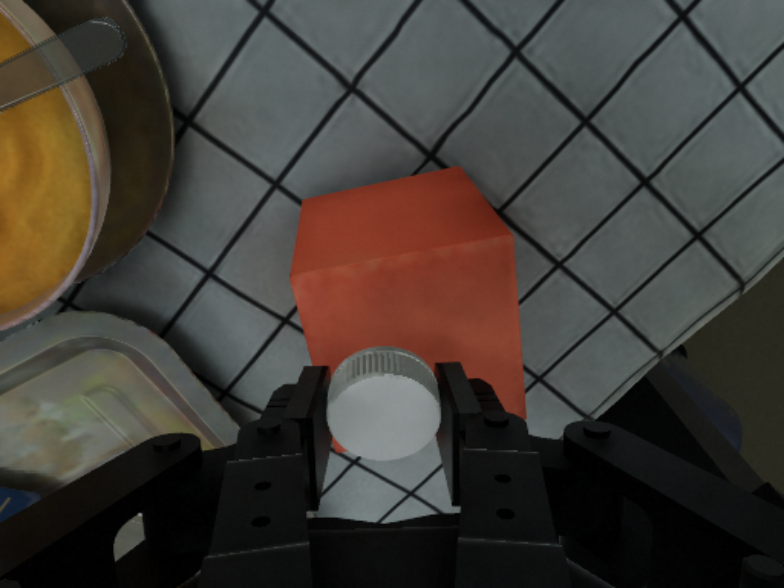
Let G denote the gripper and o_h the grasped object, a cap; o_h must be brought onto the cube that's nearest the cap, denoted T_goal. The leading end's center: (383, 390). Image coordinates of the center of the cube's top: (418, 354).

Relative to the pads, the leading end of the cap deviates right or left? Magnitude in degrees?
0°

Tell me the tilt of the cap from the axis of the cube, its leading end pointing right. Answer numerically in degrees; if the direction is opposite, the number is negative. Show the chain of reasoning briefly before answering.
Leading end at (383, 390)
10 mm back along its center line: (384, 414)
If it were straight, that would be at (386, 414)
The difference has a component of 2.1 px left
At about 3.91 px/mm, that's 2.1 / 3.91 = 0.5 mm
Its tail end leans asin(0.5 / 10) = 3° that way, so its leading end points right
Answer: 3

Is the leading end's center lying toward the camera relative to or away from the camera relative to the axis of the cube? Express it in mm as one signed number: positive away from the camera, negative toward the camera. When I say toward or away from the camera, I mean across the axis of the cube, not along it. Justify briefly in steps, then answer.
Leading end at (383, 390), cube at (418, 354)
Gap along the axis ≈ 23.4 mm
Pushed straight on, it lands at (377, 343)
Its miss has a component of 17.9 px toward the camera
Scale that way ≈ 2.69 px/mm
Offset = 17.9 / 2.69 = 6.7 mm
Answer: -6.7

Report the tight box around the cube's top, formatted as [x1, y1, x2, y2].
[287, 233, 527, 455]

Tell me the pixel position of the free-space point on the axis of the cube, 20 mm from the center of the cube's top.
(427, 394)

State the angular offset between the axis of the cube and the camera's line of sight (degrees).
35°

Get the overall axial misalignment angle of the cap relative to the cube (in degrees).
3°
